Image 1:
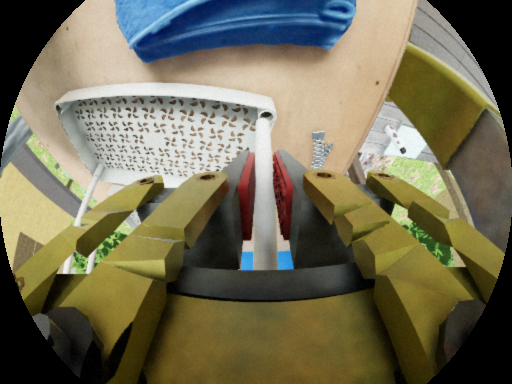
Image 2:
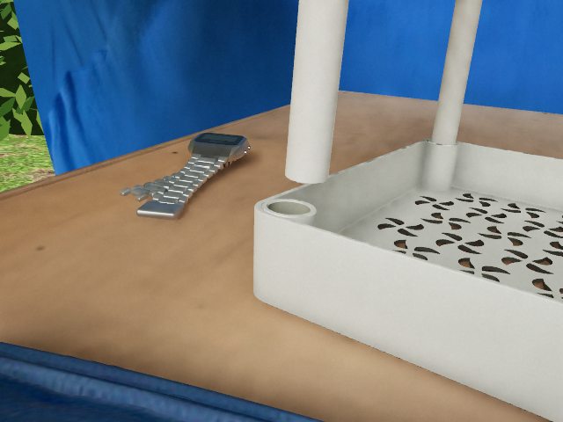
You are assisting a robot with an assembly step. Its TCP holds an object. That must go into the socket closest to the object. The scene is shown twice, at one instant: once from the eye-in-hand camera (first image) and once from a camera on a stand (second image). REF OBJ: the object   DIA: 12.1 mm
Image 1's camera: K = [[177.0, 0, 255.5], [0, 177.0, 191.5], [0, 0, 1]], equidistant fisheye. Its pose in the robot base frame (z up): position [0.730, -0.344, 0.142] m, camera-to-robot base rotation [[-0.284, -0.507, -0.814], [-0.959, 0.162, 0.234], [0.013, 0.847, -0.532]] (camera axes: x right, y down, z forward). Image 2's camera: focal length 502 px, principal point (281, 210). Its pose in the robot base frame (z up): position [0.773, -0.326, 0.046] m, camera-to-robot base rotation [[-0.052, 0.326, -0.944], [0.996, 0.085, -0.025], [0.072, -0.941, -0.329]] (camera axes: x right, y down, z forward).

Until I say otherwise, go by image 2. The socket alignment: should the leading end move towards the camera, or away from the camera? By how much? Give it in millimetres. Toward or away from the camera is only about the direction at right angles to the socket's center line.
1 mm away
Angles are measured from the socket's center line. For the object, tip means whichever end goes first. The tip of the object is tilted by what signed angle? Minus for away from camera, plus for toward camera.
-4°
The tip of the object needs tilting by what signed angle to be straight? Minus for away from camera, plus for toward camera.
+4°
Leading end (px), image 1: (262, 123)
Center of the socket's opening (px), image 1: (266, 117)
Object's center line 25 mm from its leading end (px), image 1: (263, 139)
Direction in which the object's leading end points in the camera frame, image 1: [0.01, -0.81, 0.58]
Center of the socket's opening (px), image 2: (289, 207)
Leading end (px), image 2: (306, 176)
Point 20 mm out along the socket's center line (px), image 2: (294, 138)
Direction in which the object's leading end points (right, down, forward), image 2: [-0.07, 0.92, 0.39]
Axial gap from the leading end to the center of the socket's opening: 10 mm
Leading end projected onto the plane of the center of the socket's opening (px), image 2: (303, 209)
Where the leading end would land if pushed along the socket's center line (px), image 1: (262, 117)
